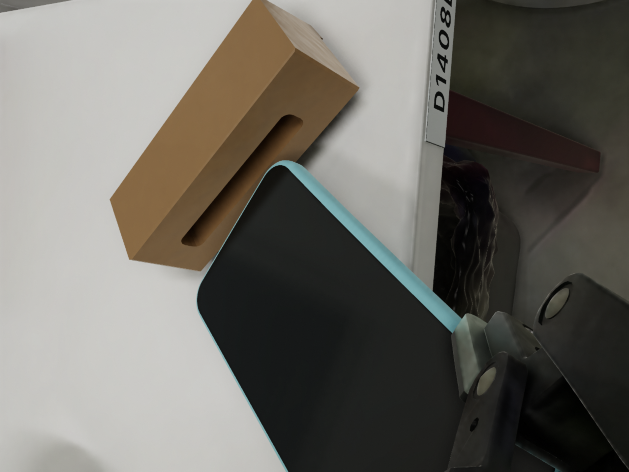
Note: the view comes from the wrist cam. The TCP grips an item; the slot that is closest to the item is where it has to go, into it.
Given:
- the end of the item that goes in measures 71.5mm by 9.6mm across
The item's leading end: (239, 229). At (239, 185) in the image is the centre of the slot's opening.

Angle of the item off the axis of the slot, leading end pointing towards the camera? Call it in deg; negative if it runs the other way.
-12

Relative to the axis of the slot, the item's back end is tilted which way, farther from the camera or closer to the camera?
closer

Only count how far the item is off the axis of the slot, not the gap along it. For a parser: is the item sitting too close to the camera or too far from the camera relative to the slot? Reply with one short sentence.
It is too far from the camera.

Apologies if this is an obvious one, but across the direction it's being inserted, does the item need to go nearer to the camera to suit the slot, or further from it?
nearer
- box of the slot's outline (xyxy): [184, 115, 300, 245]
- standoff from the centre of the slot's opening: 14.8 mm
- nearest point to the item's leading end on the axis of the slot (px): (252, 211)
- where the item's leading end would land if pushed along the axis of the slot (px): (226, 203)
